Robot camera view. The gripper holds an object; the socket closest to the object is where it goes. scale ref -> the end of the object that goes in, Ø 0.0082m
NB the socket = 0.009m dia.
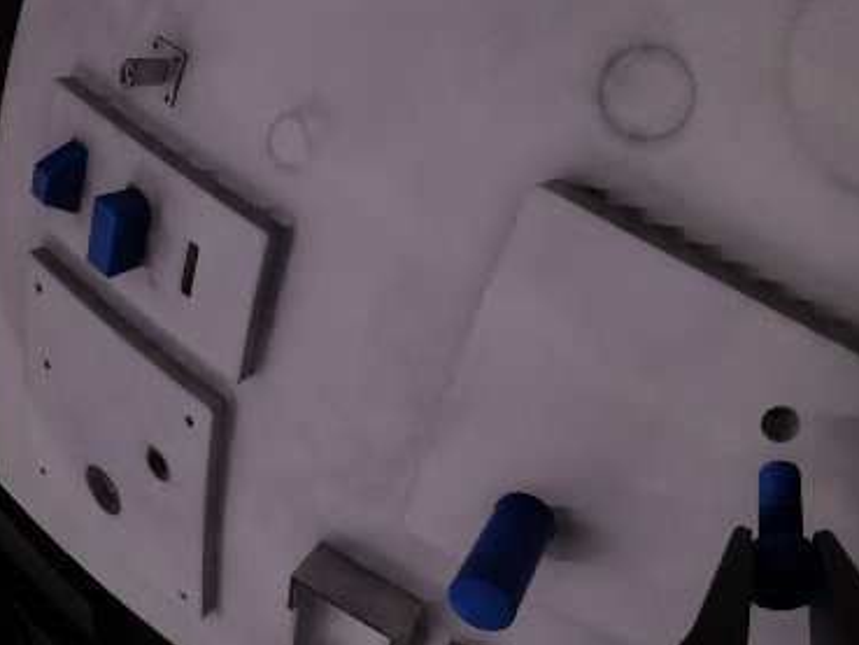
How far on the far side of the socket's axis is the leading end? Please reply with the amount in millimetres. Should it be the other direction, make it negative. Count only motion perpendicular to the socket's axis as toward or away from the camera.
-3.4
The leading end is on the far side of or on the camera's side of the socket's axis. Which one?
Camera's side
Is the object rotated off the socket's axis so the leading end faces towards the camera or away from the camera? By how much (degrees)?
Towards, 15°
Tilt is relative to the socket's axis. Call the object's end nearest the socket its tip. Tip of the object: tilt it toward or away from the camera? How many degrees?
Away, 15°
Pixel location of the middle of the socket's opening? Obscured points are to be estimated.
(781, 424)
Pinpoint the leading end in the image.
(779, 473)
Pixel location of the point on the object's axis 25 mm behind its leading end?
(780, 575)
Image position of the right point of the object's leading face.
(800, 472)
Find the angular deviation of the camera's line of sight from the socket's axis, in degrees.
26°
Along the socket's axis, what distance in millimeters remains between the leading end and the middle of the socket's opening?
28.2 mm
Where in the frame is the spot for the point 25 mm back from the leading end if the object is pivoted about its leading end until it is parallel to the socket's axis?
(781, 548)
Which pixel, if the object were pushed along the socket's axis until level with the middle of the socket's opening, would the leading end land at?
(778, 411)
